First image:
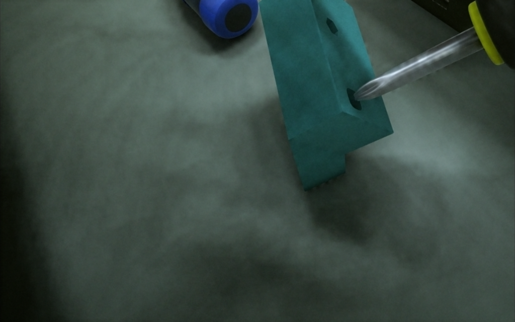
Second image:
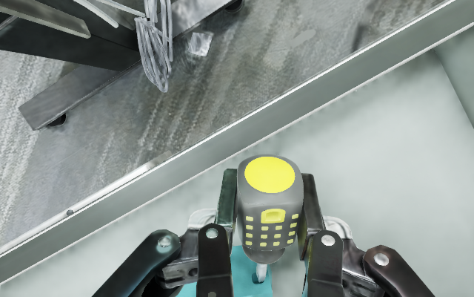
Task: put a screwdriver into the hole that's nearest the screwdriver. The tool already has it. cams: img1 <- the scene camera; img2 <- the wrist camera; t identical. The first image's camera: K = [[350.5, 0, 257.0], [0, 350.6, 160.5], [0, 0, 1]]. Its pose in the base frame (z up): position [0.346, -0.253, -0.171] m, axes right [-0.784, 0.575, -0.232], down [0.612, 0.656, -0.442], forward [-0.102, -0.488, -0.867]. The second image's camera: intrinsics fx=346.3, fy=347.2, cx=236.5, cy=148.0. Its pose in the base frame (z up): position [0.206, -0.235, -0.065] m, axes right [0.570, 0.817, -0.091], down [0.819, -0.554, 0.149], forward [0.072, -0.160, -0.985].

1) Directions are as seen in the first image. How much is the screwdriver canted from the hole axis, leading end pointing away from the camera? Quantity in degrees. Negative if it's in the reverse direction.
+3
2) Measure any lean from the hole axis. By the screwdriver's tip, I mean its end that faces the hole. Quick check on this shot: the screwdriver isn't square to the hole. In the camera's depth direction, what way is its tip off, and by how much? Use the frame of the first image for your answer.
Away from the camera, 3°
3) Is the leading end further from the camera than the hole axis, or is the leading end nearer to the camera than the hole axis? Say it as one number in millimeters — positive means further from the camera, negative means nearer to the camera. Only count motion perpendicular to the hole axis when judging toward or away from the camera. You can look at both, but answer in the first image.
-3
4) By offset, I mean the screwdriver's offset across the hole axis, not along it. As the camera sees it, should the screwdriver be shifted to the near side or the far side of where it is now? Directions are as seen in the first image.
the far side
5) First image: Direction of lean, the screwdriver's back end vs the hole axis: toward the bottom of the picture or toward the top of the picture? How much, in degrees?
Down, 2 degrees
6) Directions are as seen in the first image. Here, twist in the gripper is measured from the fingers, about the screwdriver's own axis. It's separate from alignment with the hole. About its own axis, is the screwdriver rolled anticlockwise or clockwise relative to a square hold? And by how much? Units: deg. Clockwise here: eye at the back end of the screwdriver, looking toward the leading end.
Hard to tell from this view: somewhere between 1 degree clockwise and 27 degrees anticlockwise. A closer look or another angle would help.
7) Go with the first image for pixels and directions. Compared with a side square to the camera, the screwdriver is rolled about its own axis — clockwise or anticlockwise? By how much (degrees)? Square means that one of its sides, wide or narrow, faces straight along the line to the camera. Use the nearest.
Hard to tell from this view: somewhere between 32 degrees clockwise and 3 degrees clockwise. A closer look or another angle would help.
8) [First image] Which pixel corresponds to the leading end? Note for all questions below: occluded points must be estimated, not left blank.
(355, 97)
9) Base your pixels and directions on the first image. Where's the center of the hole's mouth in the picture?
(354, 99)
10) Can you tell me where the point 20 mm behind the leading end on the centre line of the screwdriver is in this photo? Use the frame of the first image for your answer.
(416, 67)
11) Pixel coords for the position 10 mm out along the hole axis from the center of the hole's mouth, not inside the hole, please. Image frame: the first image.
(381, 84)
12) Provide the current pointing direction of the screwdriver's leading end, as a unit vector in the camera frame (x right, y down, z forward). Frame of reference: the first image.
[-0.68, 0.31, 0.67]
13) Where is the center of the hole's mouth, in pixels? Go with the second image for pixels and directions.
(257, 278)
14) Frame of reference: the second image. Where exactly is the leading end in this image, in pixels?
(260, 280)
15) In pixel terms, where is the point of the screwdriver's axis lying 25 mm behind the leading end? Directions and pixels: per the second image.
(262, 259)
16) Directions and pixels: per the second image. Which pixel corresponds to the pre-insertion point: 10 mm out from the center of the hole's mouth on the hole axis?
(257, 269)
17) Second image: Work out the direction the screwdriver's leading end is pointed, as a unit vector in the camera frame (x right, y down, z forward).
[0.00, 0.73, 0.68]
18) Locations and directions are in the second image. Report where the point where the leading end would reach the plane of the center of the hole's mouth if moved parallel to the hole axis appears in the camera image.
(260, 281)
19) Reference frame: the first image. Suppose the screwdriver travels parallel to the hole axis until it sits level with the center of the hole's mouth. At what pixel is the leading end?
(350, 100)
